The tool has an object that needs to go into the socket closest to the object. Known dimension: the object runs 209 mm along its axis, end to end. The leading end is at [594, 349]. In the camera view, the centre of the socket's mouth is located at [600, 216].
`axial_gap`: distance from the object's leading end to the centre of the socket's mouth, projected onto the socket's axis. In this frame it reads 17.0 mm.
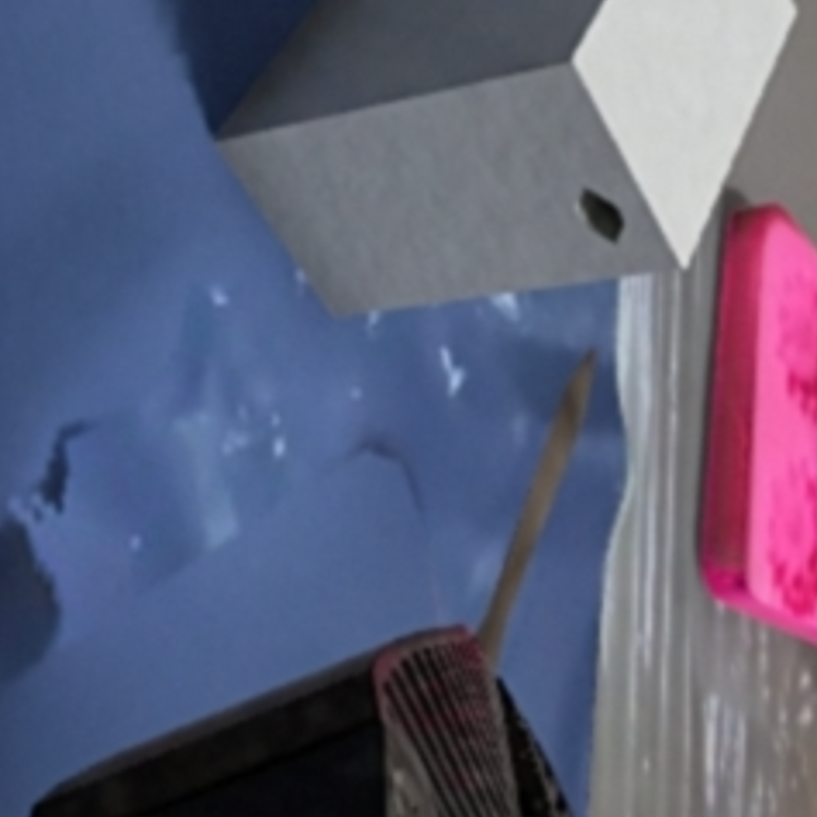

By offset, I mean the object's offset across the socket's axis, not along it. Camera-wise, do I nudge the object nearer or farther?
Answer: nearer
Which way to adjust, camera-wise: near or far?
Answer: Near.
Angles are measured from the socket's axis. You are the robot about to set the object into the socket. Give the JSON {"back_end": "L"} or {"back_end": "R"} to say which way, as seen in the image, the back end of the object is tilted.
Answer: {"back_end": "R"}
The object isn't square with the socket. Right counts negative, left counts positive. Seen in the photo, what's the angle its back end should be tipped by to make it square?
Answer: 3°
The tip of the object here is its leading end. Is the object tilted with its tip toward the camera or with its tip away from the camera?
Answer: It's tilted 8° with its tip away from the camera.
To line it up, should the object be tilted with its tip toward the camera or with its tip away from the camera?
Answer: Tilt it 8° with its tip toward the camera.
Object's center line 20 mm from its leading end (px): [553, 463]
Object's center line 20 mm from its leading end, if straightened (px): [537, 473]
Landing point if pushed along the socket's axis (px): [637, 256]
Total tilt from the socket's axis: 9°
